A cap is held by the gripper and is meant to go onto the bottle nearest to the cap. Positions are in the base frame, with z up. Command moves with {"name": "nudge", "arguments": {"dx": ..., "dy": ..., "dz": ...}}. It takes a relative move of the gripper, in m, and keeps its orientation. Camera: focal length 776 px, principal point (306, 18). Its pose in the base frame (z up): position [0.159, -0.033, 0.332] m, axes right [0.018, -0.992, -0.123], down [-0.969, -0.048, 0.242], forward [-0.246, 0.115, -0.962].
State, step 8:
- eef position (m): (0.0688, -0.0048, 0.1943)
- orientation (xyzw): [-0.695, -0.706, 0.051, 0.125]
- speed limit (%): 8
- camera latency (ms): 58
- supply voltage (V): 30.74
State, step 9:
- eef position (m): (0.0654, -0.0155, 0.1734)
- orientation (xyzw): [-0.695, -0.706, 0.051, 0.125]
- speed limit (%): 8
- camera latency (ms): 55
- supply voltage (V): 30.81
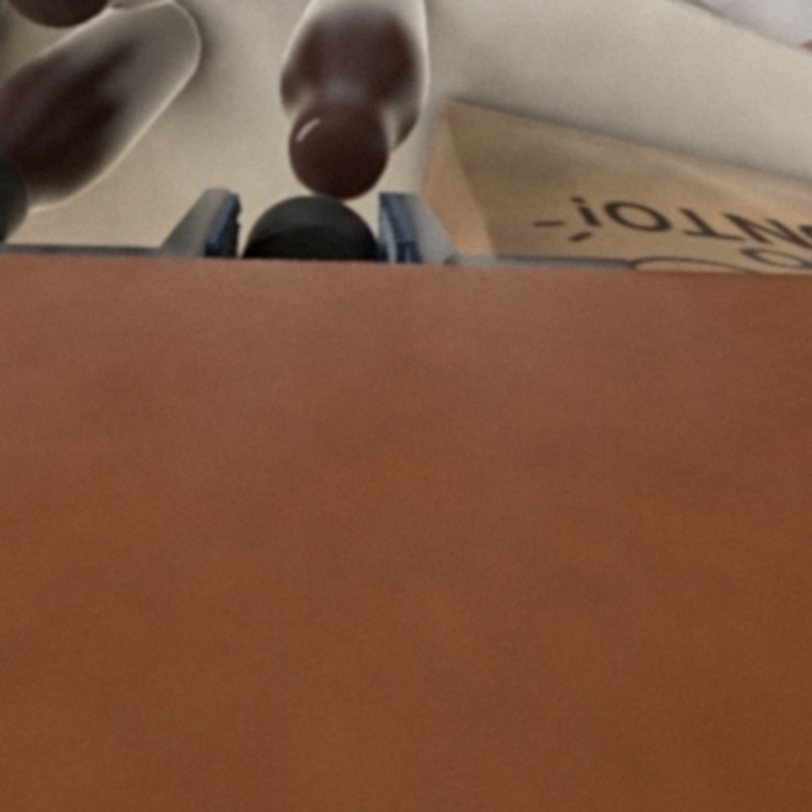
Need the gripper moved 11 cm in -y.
{"name": "nudge", "arguments": {"dx": 0.0000, "dy": -0.1100, "dz": 0.0000}}
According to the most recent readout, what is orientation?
[-0.695, -0.706, 0.051, 0.125]
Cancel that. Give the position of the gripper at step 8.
(0.0688, -0.0048, 0.1943)
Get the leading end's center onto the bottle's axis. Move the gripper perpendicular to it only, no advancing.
{"name": "nudge", "arguments": {"dx": 0.0143, "dy": -0.0032, "dz": 0.0000}}
